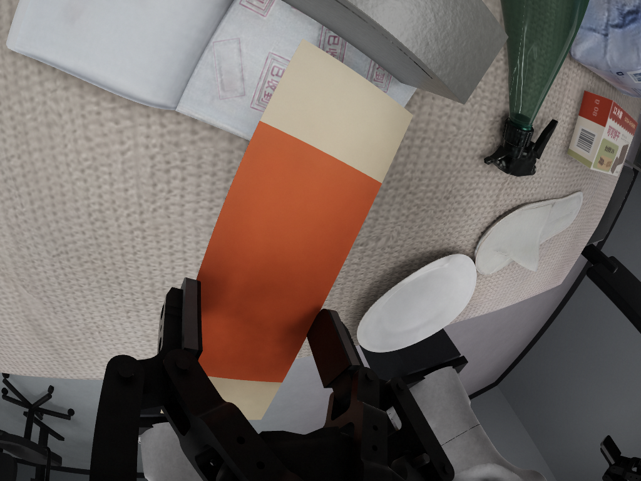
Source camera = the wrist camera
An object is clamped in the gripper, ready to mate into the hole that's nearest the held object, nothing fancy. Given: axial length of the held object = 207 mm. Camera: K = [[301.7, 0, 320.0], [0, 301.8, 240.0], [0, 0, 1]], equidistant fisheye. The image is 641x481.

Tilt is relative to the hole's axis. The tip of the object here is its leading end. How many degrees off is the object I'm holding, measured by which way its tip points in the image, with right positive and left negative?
-6.6°
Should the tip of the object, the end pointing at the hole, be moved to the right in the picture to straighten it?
Yes
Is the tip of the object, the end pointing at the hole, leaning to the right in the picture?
No
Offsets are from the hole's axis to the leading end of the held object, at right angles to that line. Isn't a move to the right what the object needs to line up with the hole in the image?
No
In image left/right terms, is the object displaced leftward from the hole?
No
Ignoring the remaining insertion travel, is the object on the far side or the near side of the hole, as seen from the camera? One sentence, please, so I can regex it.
It is on the near side.
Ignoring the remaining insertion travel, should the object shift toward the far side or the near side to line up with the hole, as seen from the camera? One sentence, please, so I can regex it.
It should shift toward the far side.
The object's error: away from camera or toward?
Toward the camera.
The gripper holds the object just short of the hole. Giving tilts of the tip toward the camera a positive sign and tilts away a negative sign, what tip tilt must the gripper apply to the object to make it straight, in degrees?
+13.6°
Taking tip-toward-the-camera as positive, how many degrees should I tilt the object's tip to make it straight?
13.6 degrees
